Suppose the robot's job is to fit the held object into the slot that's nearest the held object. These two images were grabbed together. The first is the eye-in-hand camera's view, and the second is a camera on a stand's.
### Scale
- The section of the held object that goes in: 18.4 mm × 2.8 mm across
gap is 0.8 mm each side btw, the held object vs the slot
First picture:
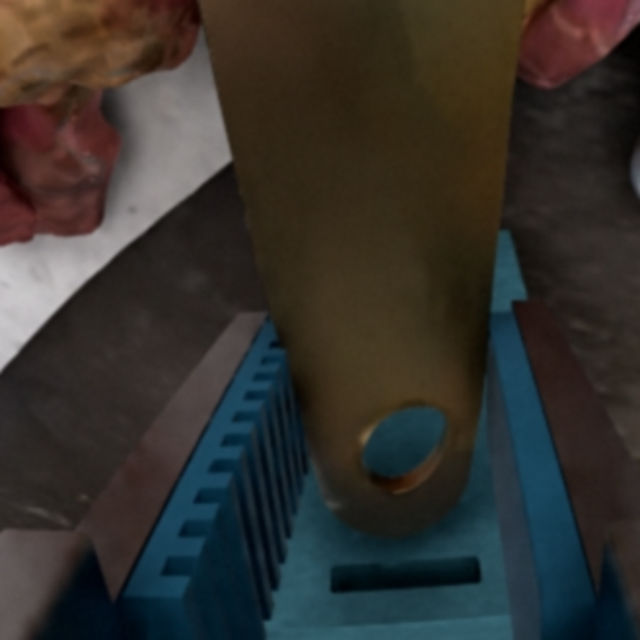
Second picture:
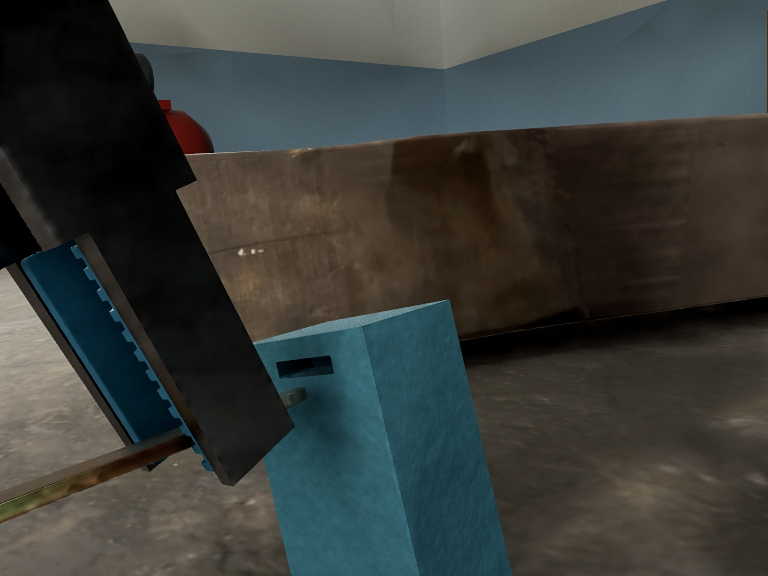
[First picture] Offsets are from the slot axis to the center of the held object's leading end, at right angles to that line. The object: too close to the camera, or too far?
Too far
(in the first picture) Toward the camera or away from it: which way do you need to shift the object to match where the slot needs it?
Toward
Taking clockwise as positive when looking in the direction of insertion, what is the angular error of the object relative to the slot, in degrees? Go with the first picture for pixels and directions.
-6°
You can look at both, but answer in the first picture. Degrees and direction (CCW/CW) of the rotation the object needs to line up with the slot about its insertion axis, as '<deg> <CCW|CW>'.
6 CW
